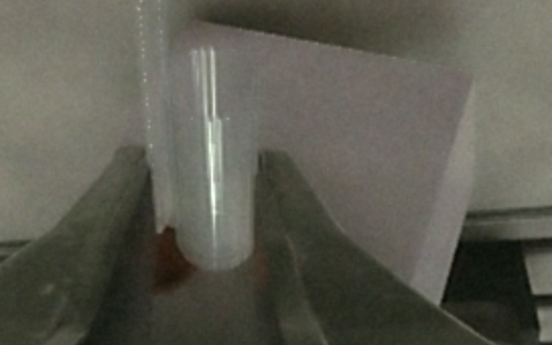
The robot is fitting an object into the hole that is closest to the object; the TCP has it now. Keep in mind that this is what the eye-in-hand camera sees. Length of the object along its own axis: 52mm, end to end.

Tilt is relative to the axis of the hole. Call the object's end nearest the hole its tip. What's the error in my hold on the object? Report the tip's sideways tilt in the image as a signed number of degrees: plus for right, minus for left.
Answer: -9°
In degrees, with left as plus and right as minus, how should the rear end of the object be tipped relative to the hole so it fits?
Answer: +9°
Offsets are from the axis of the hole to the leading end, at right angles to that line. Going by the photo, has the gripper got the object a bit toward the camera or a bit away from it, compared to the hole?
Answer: A bit toward the camera, 7 mm.
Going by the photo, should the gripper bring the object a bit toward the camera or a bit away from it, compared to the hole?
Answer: A bit away from the camera, 7 mm.
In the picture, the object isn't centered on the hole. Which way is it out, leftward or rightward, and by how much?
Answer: Rightward, 9 mm
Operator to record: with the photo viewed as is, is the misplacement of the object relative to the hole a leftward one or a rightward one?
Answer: Rightward
